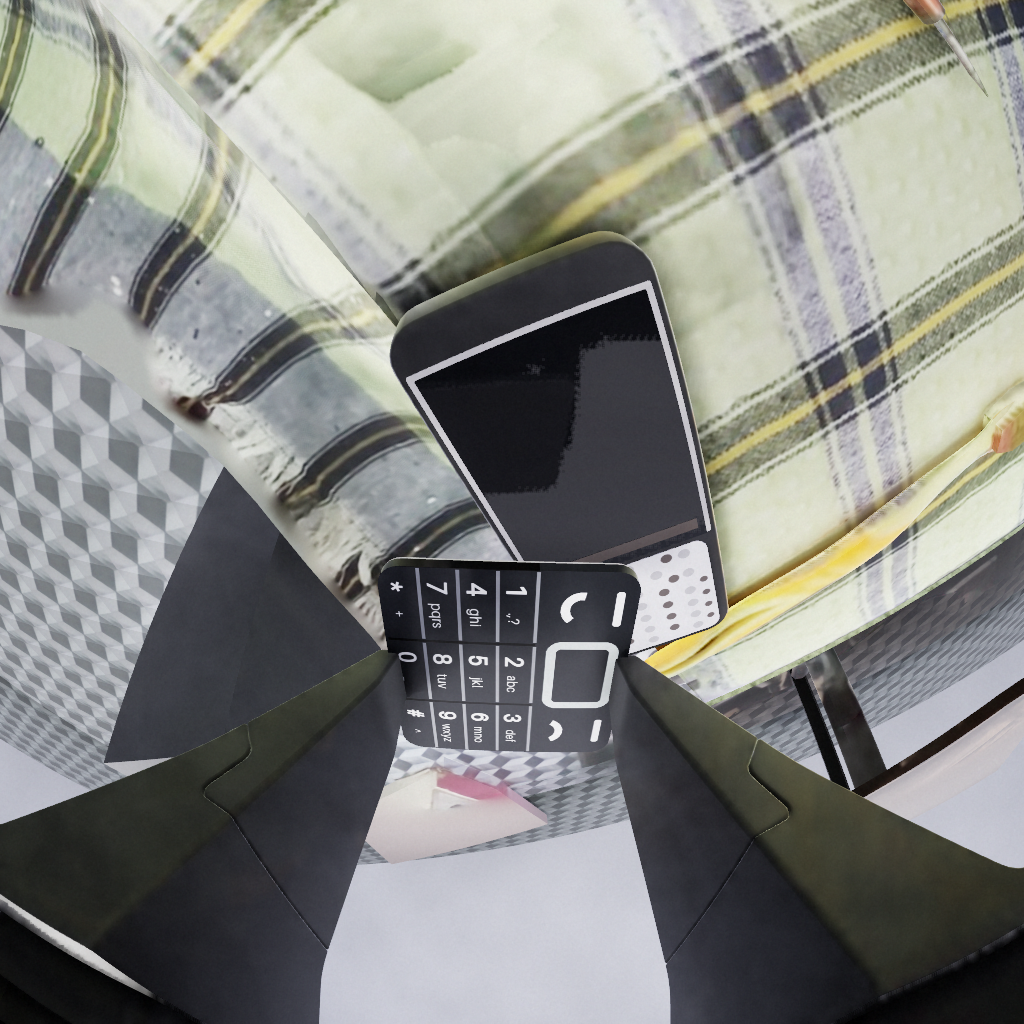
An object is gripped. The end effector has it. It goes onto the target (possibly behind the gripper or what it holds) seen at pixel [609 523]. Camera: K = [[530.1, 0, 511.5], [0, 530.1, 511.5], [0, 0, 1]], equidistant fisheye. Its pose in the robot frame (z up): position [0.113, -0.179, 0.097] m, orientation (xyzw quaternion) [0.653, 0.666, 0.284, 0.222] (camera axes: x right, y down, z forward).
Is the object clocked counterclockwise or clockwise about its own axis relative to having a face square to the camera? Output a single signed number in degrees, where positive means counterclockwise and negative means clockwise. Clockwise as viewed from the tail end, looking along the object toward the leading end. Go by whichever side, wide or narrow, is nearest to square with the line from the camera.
0.7
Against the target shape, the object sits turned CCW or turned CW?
CW
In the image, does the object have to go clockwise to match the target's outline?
No.
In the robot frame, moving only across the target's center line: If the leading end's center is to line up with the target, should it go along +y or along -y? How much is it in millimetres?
+y, 26 mm
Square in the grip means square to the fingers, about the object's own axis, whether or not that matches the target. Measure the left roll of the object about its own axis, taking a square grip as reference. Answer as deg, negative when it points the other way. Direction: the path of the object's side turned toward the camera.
-1.1
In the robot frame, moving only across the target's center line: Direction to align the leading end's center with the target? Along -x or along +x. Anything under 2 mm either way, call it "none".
-x
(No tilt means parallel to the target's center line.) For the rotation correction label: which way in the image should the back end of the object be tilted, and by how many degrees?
Right, 2.6°
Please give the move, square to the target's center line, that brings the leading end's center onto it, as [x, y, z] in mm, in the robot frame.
[-2.7, 25.6, 0.0]
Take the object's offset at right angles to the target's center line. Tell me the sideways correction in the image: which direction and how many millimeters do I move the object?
Right, 26 mm
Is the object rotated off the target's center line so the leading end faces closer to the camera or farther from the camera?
Farther
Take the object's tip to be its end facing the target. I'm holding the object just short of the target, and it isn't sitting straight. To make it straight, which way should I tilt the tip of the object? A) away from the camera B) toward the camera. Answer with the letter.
B
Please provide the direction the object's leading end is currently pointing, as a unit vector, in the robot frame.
[0.24, 0.10, -0.97]
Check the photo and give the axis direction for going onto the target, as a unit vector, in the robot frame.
[0.00, 0.00, -1.00]
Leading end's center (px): (507, 665)
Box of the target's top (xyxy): [371, 227, 732, 672]
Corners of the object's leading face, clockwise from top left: (378, 555), (641, 562), (604, 741), (407, 735)
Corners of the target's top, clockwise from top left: (371, 342), (644, 227), (732, 623), (584, 672)
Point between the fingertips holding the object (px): (512, 669)
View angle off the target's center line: 45.6°
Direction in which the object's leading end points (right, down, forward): [0.02, -0.47, 0.88]
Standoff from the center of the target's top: 34 mm
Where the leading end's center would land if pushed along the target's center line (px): (496, 534)
